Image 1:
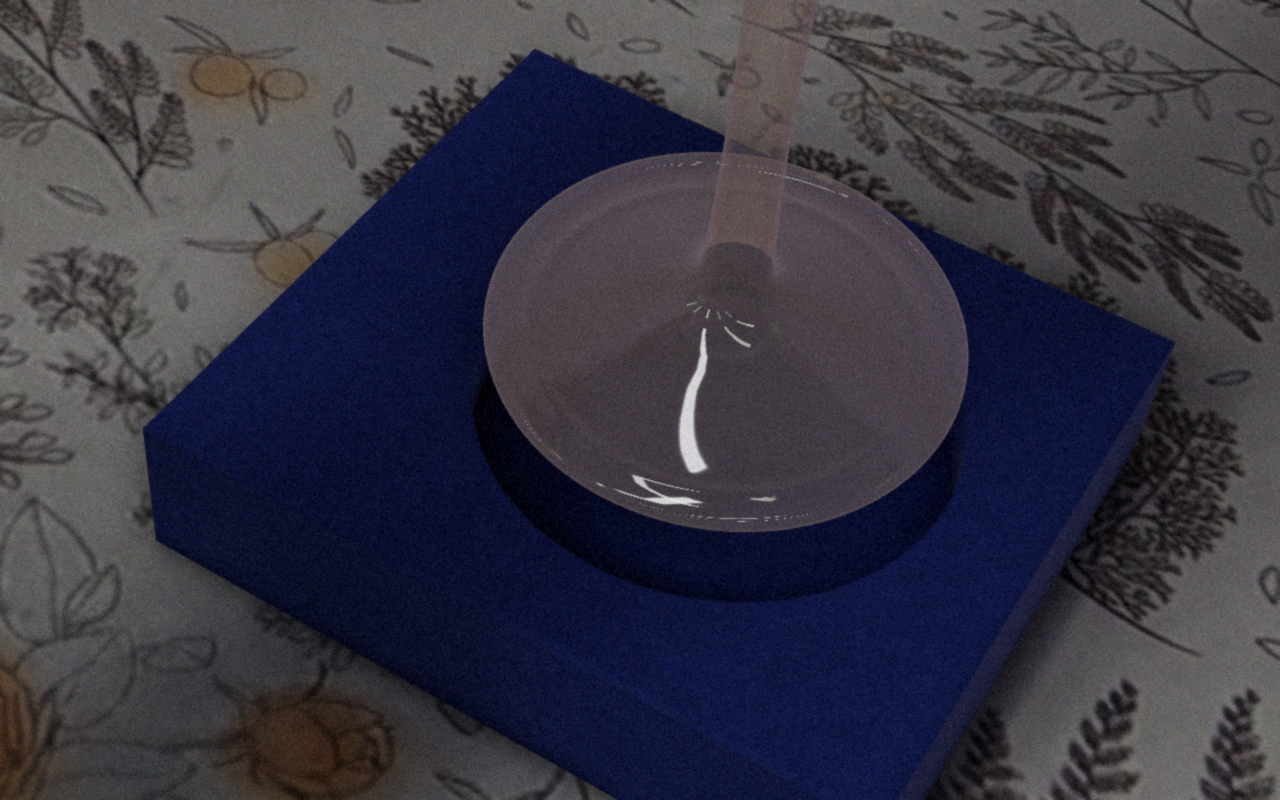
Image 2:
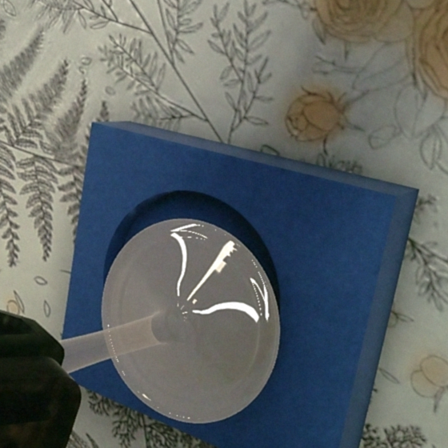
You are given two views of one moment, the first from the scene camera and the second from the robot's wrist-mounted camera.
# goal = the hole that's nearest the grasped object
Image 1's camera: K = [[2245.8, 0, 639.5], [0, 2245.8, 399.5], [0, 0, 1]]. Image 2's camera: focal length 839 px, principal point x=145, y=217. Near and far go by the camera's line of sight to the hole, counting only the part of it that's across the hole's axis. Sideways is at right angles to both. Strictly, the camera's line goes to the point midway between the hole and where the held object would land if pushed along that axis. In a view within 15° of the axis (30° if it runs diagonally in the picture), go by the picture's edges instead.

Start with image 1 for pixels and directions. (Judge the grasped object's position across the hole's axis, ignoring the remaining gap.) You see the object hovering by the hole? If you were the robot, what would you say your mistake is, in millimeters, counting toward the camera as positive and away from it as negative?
-9 mm

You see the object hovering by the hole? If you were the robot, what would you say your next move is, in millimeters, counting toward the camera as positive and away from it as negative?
+9 mm

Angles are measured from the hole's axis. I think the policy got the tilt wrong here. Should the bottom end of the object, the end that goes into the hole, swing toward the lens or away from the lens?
toward

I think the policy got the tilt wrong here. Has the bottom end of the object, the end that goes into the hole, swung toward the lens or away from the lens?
away
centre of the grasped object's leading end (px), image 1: x=725, y=337
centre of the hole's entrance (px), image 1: x=720, y=401
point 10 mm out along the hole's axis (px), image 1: x=728, y=353
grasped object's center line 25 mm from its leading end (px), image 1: x=744, y=219
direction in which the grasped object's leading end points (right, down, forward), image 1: [-0.07, 0.62, 0.78]
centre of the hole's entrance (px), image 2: x=185, y=291
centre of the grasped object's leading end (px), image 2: x=187, y=320
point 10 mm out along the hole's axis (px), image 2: x=170, y=297
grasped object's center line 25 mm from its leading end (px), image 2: x=147, y=332
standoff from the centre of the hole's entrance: 3 mm
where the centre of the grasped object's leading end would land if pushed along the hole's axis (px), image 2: x=192, y=318
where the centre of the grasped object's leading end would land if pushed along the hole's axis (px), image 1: x=723, y=353
